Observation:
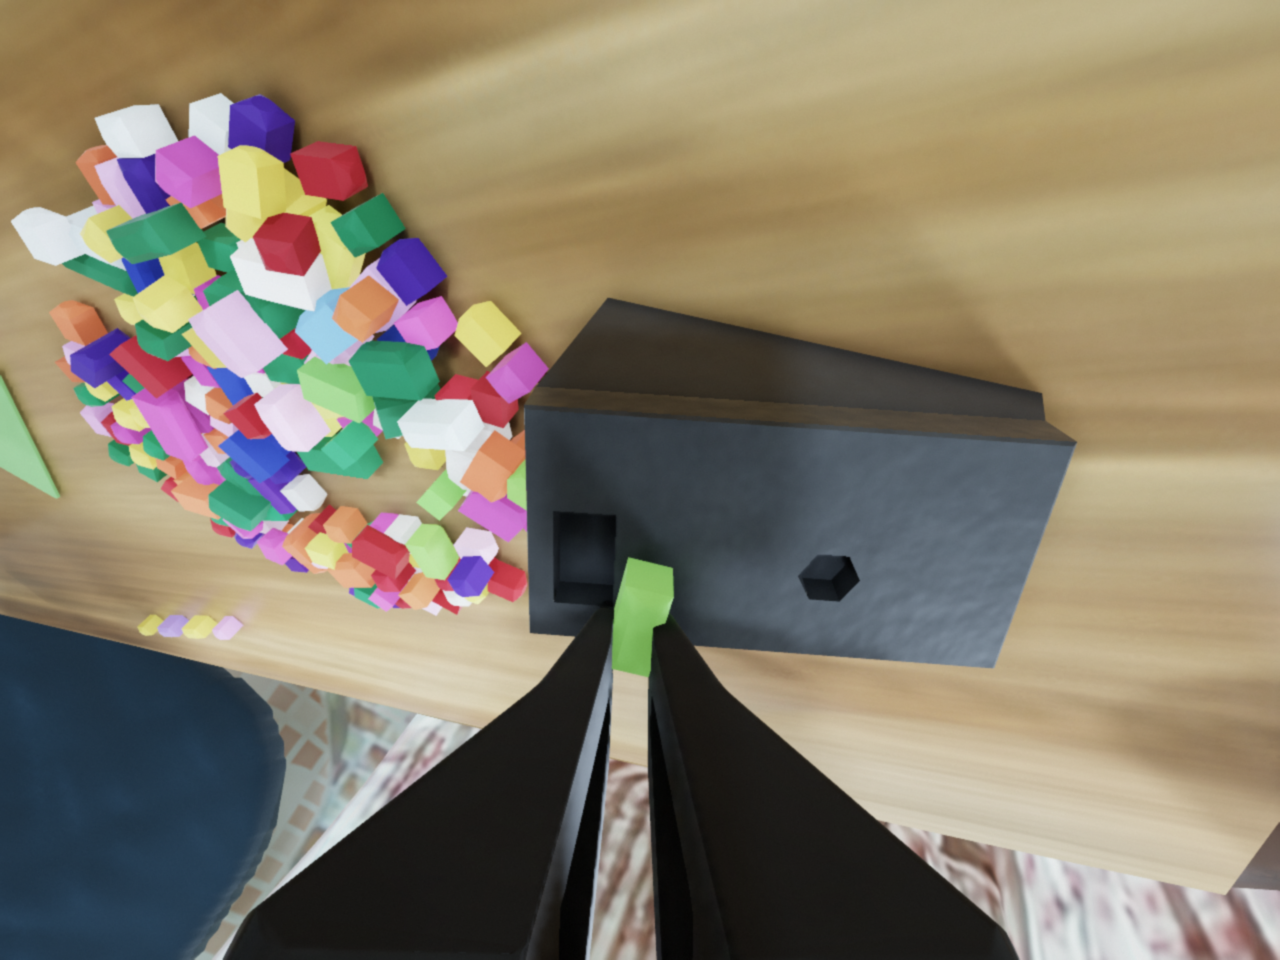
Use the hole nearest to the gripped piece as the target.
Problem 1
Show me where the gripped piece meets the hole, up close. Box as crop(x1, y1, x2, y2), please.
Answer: crop(490, 380, 810, 700)
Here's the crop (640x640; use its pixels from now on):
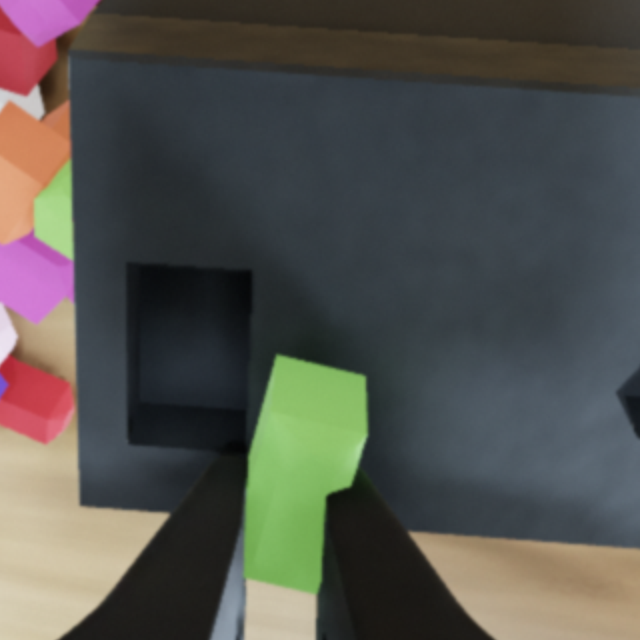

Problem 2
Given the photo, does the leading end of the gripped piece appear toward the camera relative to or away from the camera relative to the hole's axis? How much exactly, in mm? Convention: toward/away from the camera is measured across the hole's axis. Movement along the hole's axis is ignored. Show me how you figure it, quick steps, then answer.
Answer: Leading end at (298, 443), hole at (187, 361)
Gap along the axis ≈ 2.8 mm
Pushed straight in, it lands at (300, 424)
Its miss has a component of 45.4 px away from the camera
Scale that way ≈ 9.34 px/mm
Offset = 45.4 / 9.34 = 4.9 mm
Final answer: away, 4.9 mm

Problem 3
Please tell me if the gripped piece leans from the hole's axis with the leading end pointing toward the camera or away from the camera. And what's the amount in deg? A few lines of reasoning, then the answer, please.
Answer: If it were straight, the gripped piece would be seen about 36° from end-on
It's seen about 32° from end-on
Its back end leans 36 - 32 = 4° toward the camera, so its leading end points away from the camera
Final answer: away, 4 degrees

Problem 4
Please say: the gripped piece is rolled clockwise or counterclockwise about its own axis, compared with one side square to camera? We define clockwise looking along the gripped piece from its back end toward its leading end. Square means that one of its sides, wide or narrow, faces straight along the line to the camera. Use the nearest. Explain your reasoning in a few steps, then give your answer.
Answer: Across its leading end, its midline runs from (255, 432) to (342, 453)
Square to the camera, that would run from (253, 439) to (343, 446)
So it's rolled about 11° clockwise
Final answer: clockwise

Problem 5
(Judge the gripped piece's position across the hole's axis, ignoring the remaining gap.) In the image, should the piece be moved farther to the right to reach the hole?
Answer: No

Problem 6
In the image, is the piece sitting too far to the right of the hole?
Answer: Yes

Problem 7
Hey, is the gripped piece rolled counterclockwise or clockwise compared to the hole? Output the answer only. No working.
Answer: clockwise

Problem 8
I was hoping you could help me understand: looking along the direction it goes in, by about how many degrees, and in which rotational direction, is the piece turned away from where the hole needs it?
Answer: 11° clockwise

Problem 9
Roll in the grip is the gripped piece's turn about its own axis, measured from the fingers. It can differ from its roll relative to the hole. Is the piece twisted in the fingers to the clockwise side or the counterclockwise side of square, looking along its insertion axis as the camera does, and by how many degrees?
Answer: the clockwise side, 12 degrees

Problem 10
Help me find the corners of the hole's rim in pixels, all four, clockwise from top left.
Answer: (126, 262), (252, 271), (245, 453), (127, 444)

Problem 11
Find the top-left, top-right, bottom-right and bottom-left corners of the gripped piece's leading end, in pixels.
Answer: (276, 354), (365, 376), (319, 527), (234, 507)

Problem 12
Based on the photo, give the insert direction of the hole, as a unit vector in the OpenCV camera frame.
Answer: [0.05, -0.42, 0.90]

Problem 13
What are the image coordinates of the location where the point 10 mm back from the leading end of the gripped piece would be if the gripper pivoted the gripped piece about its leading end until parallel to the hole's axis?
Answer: (292, 515)

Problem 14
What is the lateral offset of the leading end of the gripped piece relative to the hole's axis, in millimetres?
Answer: 11.9 mm
